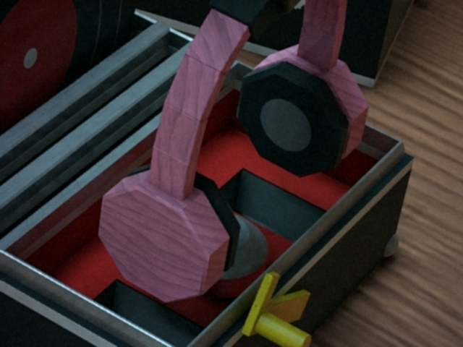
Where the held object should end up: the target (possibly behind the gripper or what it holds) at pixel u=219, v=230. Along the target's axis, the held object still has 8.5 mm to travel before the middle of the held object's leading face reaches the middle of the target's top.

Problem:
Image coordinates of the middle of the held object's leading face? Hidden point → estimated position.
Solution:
[230, 213]

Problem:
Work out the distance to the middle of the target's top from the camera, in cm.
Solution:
68.7 cm

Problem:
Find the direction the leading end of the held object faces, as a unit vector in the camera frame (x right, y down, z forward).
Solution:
[-0.13, 0.75, 0.65]

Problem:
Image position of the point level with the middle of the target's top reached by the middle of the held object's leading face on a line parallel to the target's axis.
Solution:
[227, 230]

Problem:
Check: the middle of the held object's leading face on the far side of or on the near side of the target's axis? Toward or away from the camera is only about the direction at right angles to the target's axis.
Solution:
far side

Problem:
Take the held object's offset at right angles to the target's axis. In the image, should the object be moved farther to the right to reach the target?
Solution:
No

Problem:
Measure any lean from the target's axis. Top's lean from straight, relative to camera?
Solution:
2° toward the camera.

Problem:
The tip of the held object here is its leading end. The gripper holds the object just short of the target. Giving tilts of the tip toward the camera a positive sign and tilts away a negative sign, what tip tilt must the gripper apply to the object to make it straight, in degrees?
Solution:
+2°
